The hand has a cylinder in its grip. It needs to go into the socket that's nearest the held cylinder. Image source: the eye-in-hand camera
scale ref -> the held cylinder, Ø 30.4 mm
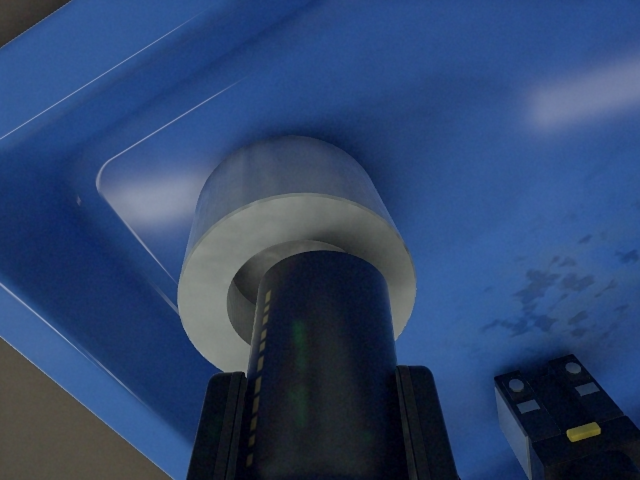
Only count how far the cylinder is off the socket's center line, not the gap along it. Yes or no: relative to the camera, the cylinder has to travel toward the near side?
No
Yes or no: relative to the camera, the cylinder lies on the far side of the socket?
No
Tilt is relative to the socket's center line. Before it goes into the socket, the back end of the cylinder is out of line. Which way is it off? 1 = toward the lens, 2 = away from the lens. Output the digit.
2
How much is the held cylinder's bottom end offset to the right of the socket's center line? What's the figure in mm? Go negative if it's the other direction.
+5.9
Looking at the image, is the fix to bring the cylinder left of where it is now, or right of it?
The fix is to bring it left.
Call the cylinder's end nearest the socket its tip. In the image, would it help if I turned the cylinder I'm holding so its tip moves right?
No
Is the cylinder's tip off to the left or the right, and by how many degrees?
The right, 9°
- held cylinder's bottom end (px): (323, 293)
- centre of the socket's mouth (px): (300, 303)
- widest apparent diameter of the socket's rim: 146 px
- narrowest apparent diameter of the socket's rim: 117 px
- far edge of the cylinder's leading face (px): (331, 332)
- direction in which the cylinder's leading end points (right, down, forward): [0.01, -0.68, 0.73]
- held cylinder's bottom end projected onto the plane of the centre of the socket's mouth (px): (321, 283)
